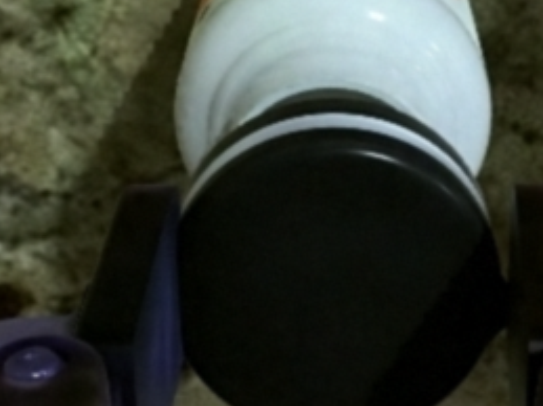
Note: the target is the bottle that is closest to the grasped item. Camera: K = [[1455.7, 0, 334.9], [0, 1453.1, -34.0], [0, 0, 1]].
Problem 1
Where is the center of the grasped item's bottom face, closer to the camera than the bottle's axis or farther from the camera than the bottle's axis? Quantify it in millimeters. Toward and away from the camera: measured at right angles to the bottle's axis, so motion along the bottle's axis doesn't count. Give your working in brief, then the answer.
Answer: Leading end at [332, 243], bottle at [331, 182]
Gap along the axis ≈ 22.9 mm
Pushed straight on, it lands at [334, 167]
Its miss has a component of 15.1 px closer to the camera
Scale that way ≈ 6.41 px/mm
Offset = 15.1 / 6.41 = 2.4 mm
Answer: 2.4 mm closer
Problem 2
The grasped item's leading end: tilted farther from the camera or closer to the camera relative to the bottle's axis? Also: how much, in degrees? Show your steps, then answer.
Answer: Leading end at [332, 243]
10 mm back along its center line: [333, 281]
If it were straight, that would be at [332, 281]
The difference has a component of 0.5 px closer to the camera
At about 7.39 px/mm, that's 0.5 / 7.39 = 0.1 mm
Its back end leans asin(0.1 / 10) = 1° that way, so its leading end points farther from the camera
Answer: 1° farther
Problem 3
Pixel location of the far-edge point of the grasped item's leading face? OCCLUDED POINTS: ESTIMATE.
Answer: [329, 381]
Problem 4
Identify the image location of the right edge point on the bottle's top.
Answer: [442, 185]
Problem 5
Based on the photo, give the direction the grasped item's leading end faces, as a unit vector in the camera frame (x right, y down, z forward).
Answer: [-0.01, -0.28, 0.96]
